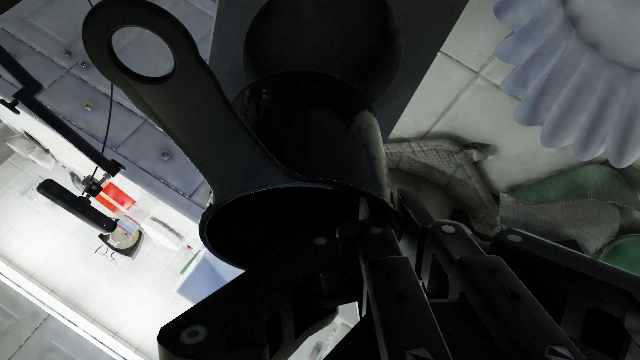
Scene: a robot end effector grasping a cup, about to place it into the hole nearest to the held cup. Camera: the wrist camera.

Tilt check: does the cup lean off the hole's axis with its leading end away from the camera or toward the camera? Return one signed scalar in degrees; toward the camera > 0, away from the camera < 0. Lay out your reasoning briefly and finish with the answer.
If it were straight, the cup would be seen about 39° from end-on
It's seen about 46° from end-on
Its back end leans 46 - 39 = 7° away from the camera, so its leading end points toward the camera
So: 7

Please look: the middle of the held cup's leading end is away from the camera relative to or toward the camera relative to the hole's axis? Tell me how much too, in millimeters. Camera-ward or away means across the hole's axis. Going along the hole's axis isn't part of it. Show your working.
Leading end at x=302, y=126, hole at x=323, y=61
Gap along the axis ≈ 17.5 mm
Pushed straight in, it lands at x=299, y=104
Its miss has a component of 37.2 px away from the camera
Scale that way ≈ 1.76 px/mm
Offset = 37.2 / 1.76 = 21.1 mm
So: 21.1 mm away

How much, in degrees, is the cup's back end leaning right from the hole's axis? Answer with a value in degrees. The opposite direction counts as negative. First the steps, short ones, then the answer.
Leading end at x=302, y=126
50 mm back along its center line: x=301, y=217
If it were straight, that would be at x=315, y=207
The difference has a component of 16.3 px left
At about 2.53 px/mm, that's 16.3 / 2.53 = 6.4 mm
Its back end leans asin(6.4 / 50) = 7° that way, so its leading end points right
So: -7

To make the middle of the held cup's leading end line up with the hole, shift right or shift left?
right
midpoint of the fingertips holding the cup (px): x=385, y=208
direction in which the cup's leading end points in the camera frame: [-0.02, -0.81, 0.59]
